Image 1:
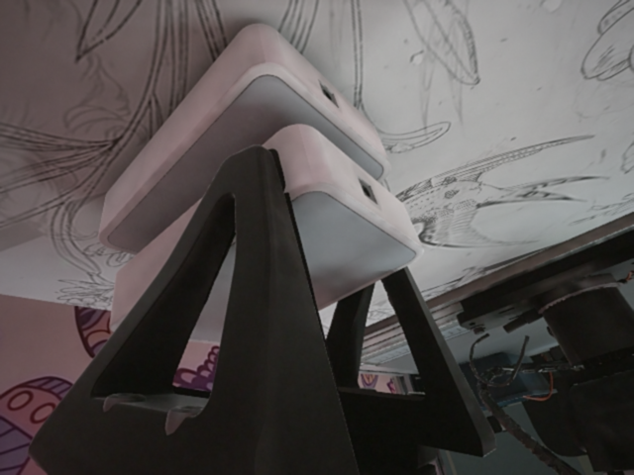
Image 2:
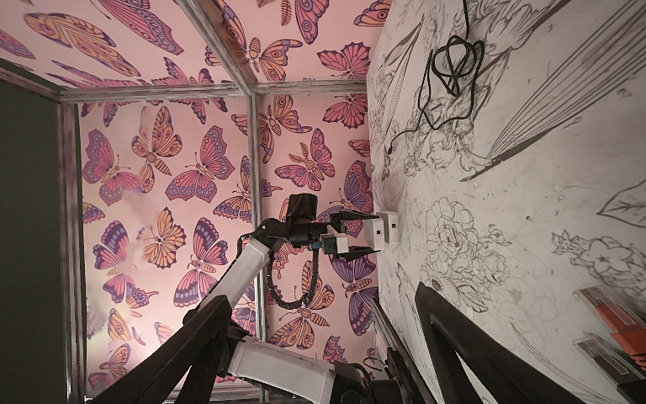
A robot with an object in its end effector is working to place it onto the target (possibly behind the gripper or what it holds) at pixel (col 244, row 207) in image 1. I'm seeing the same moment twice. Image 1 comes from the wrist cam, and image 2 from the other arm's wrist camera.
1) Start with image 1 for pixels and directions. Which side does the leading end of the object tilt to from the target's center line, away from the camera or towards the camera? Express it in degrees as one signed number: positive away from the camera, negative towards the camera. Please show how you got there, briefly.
If it were straight, the object would be seen about 57° from end-on
It's seen about 57° from end-on
Its rear end leans 57 - 57 = 0°
Answer: 0
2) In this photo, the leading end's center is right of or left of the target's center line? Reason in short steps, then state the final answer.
Leading end at (260, 241), target at (244, 207)
Gap along the axis ≈ 9.4 mm
Pushed straight on, it lands at (258, 221)
Its miss has a component of 12.1 px right
Scale that way ≈ 2.61 px/mm
Offset = 12.1 / 2.61 = 4.6 mm
Answer: right
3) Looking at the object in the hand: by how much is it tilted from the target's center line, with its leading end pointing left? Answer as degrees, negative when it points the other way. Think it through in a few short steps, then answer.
Leading end at (260, 241)
10 mm back along its center line: (264, 263)
If it were straight, that would be at (263, 263)
The difference has a component of 0.5 px right
At about 2.72 px/mm, that's 0.5 / 2.72 = 0.2 mm
Its rear end leans asin(0.2 / 10) = 1° that way, so its leading end points left
Answer: 1
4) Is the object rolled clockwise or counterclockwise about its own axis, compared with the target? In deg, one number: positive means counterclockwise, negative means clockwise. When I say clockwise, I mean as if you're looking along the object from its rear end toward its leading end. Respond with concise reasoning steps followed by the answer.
Across its leading end, its midline runs from (185, 293) to (364, 168)
Matched to the target, that would run from (189, 293) to (362, 166)
So it's rolled about 2° clockwise
Answer: -2
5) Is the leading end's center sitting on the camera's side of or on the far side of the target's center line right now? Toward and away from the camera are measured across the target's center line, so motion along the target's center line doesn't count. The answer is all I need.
far side
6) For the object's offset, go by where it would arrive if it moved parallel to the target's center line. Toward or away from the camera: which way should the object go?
Toward the camera
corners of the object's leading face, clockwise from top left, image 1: (108, 276), (297, 110), (408, 206), (242, 305)
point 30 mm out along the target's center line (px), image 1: (251, 278)
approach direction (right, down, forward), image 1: [-0.19, -0.82, 0.53]
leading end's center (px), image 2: (377, 231)
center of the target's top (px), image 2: (382, 226)
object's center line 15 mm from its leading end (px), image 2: (371, 231)
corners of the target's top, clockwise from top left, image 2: (375, 211), (388, 212), (390, 245), (376, 238)
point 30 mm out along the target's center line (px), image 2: (369, 227)
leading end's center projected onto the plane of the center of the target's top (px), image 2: (381, 230)
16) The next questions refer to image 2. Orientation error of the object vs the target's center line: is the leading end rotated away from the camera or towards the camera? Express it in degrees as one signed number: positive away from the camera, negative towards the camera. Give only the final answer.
1
